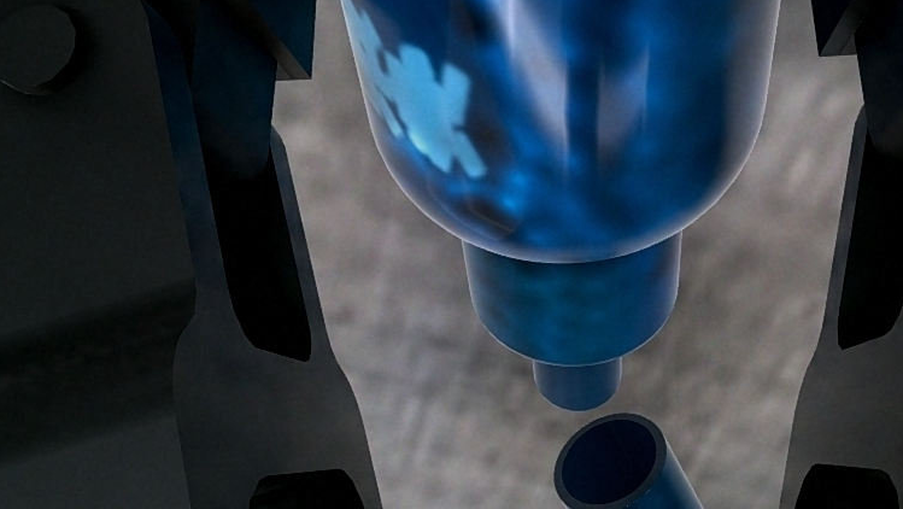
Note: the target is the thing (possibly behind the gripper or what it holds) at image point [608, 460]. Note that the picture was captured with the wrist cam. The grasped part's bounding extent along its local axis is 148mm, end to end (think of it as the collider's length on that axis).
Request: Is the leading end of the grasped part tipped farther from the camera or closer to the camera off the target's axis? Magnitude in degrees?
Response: Farther, 19 degrees

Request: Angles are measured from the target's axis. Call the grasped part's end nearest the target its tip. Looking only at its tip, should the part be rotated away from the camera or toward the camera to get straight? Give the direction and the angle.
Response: Toward the camera, 19°

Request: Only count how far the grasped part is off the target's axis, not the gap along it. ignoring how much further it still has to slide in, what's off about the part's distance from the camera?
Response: it's too far

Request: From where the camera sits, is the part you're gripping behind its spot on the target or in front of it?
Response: Behind

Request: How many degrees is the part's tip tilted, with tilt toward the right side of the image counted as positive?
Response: -15°

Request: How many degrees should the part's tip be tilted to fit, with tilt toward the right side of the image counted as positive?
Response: 15°

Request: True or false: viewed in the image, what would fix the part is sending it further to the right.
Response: False
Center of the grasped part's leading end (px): [577, 376]
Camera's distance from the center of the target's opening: 14.4 cm

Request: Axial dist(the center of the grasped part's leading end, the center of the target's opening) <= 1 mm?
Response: No
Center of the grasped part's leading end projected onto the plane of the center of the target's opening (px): [618, 446]
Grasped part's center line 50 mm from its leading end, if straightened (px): [410, 88]
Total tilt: 24 degrees
